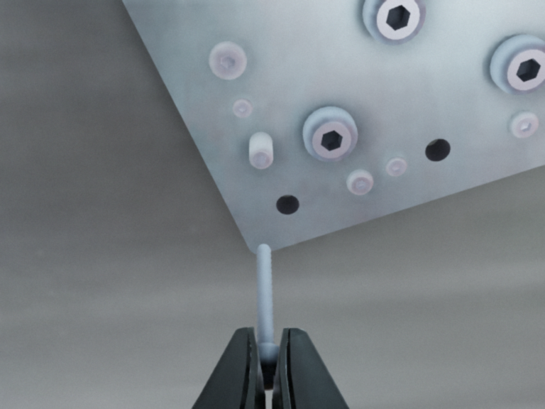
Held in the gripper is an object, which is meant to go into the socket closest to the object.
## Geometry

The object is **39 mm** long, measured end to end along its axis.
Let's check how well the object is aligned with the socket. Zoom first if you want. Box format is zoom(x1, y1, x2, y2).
zoom(210, 150, 390, 330)
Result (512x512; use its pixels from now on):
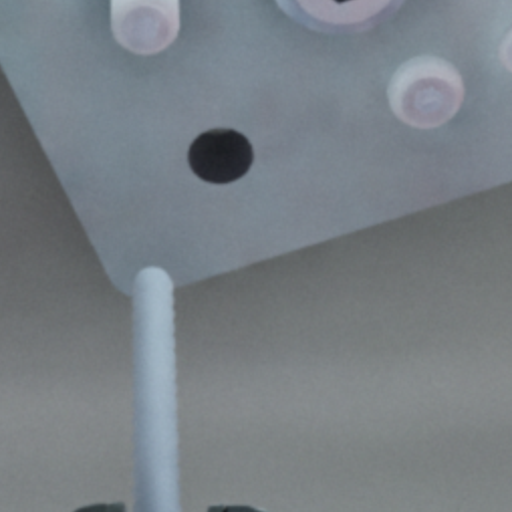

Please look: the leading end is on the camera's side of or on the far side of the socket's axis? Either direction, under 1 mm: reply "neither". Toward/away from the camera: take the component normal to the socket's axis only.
Far side

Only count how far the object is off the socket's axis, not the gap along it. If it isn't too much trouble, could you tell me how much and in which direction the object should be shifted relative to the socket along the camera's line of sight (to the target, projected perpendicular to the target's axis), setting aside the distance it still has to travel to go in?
3.2 mm toward the camera

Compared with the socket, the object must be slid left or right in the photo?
Right

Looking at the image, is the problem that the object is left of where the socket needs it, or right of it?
It's left of it.
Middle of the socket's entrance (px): (220, 156)
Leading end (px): (152, 281)
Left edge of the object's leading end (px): (131, 282)
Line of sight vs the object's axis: 36 degrees
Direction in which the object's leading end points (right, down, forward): [-0.03, -0.51, 0.86]

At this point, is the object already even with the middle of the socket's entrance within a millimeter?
No
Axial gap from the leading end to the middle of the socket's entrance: 14.3 mm
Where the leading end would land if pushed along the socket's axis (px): (150, 189)
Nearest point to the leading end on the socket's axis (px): (228, 245)
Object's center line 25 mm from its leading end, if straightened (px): (155, 490)
